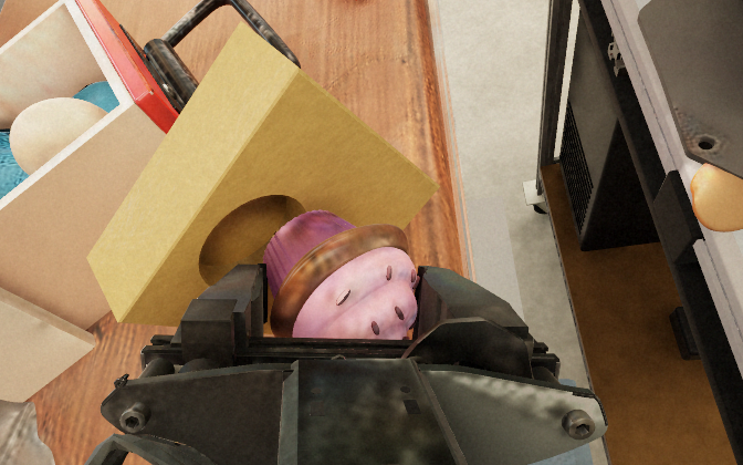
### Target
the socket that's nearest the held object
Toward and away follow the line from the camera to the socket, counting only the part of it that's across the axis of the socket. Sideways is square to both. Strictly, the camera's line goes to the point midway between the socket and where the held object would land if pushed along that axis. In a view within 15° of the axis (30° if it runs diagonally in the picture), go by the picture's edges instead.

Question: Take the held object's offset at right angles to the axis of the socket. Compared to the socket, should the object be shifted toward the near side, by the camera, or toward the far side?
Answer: Toward the near side, 13.1 mm.

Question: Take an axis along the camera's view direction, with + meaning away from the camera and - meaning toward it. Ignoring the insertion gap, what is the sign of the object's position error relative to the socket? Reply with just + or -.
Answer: +

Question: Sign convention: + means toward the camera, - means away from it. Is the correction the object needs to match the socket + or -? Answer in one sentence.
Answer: The correction is +.

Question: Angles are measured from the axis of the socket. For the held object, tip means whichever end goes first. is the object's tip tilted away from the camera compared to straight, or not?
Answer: no

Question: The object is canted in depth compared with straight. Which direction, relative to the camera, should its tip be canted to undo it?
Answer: Away from the camera

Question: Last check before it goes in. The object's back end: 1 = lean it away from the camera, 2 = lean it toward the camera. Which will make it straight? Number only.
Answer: 2

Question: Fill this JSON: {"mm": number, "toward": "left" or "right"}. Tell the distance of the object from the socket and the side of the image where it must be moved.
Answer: {"mm": 11.8, "toward": "left"}

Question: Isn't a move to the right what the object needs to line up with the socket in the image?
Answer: No
